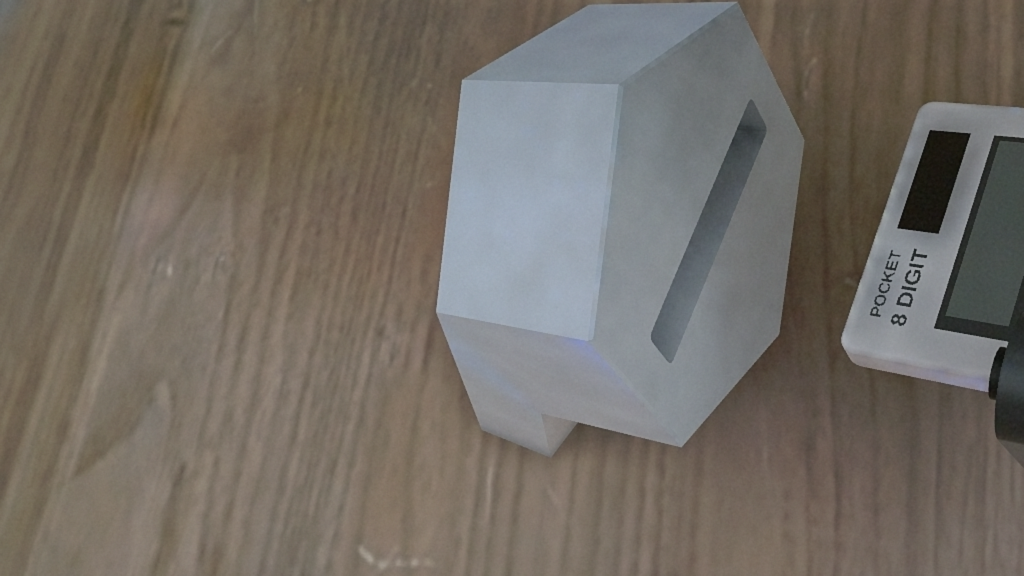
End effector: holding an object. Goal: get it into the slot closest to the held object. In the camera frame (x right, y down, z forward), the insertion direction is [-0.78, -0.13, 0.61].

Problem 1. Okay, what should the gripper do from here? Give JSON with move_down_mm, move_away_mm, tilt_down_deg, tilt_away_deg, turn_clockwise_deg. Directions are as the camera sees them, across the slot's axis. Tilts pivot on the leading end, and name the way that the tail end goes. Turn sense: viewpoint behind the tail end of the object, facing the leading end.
{"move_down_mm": 3.4, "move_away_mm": -8.3, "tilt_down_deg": -1, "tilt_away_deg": -2, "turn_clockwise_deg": 3}
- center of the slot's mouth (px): (711, 227)
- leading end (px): (884, 228)
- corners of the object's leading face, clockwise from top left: (919, 100), (927, 122), (846, 363), (836, 345)
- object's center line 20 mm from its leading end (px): (991, 242)
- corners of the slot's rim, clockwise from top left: (750, 95), (767, 129), (670, 365), (648, 337)
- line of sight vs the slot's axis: 62°
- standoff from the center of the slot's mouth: 32.4 mm
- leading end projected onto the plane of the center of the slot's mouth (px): (732, 213)
